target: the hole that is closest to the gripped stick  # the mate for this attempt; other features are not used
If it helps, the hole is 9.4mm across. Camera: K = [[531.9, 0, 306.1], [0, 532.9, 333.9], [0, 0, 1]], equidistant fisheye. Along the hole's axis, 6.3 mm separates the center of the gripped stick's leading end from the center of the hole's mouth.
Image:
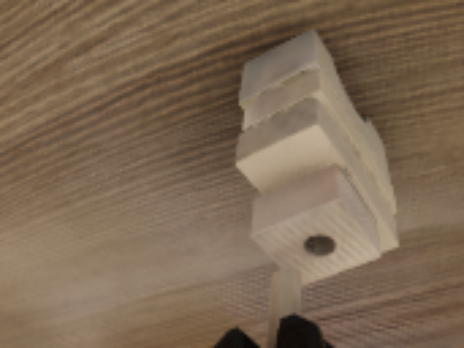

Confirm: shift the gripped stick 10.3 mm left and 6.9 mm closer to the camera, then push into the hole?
No. That move goes the wrong way. Shift the gripped stick 10.3 mm right and 6.9 mm closer to the camera. Then push it straight in.
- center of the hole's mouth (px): (319,246)
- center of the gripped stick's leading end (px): (286,278)
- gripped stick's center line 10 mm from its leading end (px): (285,304)
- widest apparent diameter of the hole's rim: 32 px
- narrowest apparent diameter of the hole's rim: 21 px
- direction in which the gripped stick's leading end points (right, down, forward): [0.01, -0.84, 0.55]
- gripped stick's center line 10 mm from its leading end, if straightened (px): (285,304)
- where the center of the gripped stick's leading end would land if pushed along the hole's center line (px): (286,262)
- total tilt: 1°
